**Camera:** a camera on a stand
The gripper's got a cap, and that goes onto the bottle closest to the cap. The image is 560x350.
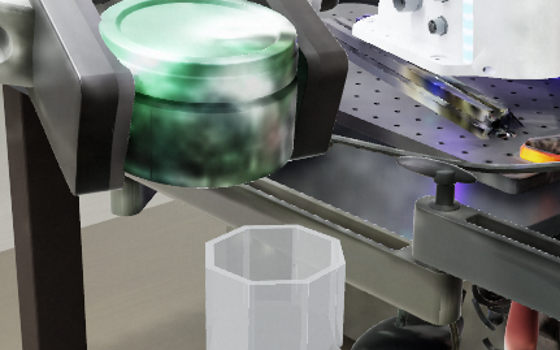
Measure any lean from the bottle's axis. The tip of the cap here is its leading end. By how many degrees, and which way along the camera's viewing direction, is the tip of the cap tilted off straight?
7° away from the camera
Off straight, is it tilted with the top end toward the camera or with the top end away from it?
Top toward
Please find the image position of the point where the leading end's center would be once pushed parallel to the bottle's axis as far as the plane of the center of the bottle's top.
(198, 270)
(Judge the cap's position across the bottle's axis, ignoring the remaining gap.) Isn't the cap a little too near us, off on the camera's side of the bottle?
Yes
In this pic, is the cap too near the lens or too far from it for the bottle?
Too near
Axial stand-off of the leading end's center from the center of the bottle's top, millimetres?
22.7 mm
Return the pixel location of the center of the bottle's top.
(274, 252)
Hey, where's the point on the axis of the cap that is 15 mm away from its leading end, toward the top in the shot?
(199, 55)
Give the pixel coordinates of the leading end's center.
(196, 142)
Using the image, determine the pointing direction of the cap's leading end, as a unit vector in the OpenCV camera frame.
[-0.14, 0.88, 0.45]
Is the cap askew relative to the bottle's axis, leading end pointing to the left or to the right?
left
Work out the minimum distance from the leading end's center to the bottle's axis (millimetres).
14.2 mm
